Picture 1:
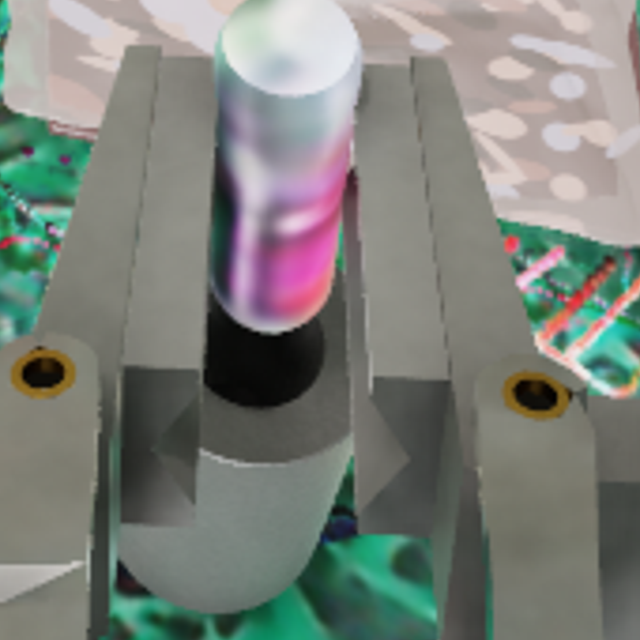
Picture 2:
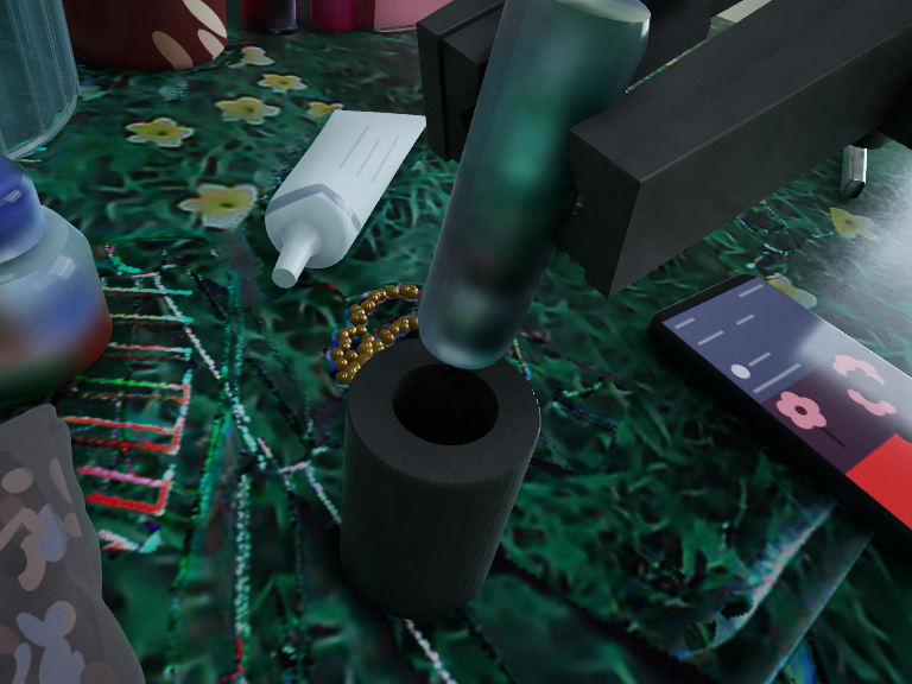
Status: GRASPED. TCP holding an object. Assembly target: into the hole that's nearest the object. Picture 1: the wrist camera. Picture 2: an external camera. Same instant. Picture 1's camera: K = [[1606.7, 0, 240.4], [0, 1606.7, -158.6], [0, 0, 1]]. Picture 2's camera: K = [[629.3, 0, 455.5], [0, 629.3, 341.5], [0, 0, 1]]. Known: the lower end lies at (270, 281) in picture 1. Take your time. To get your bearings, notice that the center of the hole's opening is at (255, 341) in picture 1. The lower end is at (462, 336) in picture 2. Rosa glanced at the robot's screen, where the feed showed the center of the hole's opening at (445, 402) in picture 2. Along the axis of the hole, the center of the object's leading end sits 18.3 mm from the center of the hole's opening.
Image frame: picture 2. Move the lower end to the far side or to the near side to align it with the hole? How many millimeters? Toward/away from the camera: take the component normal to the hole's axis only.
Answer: 0 mm

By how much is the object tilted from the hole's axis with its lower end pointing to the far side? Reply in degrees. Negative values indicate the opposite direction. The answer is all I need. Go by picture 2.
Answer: +2

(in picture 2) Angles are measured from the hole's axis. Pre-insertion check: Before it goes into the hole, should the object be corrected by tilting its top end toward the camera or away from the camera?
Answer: Its top end should be tilted 2° away from the camera.

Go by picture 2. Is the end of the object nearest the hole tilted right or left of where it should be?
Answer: left

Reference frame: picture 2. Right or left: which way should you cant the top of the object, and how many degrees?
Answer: Left, 6 degrees
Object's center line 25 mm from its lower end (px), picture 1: (277, 190)
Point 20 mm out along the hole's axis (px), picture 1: (274, 273)
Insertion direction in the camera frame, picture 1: [-0.13, 0.71, 0.69]
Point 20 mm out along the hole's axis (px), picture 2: (460, 328)
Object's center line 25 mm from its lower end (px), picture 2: (502, 225)
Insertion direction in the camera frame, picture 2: [-0.15, 0.73, 0.67]
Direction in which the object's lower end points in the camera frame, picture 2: [-0.24, 0.68, 0.69]
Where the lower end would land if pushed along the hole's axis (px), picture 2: (448, 402)
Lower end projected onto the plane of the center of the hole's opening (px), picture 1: (253, 343)
